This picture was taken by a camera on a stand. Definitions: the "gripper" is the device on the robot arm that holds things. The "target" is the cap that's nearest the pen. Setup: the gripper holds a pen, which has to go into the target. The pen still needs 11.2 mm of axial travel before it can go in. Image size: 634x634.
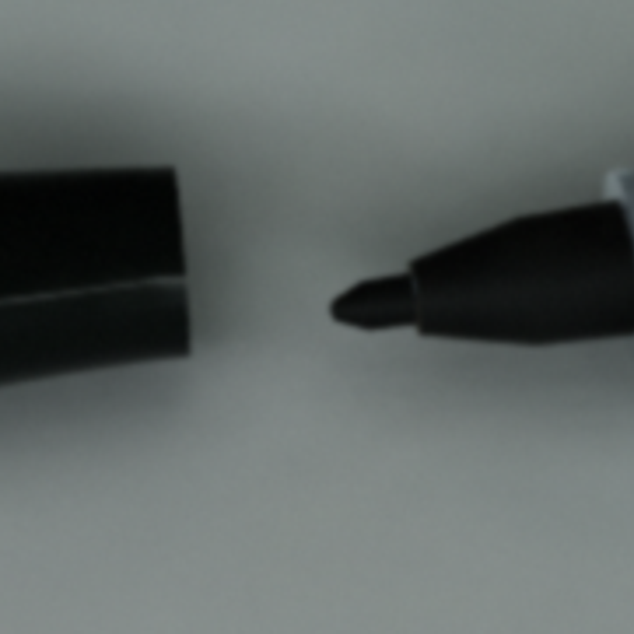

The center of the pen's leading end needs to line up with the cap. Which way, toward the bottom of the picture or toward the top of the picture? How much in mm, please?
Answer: Up, 4.8 mm

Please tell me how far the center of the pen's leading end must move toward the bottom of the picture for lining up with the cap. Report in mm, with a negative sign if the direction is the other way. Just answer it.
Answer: -4.8
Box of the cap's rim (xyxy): [175, 177, 188, 345]
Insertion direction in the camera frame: [-1.00, 0.08, -0.01]
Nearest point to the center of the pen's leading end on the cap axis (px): (320, 251)
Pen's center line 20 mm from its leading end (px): (577, 274)
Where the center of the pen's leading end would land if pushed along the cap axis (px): (188, 322)

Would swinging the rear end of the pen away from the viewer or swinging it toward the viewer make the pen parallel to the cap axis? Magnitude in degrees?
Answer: Toward, 3°

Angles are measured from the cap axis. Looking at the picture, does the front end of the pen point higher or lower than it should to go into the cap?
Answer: lower
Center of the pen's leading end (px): (329, 311)
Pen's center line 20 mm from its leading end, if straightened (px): (581, 292)
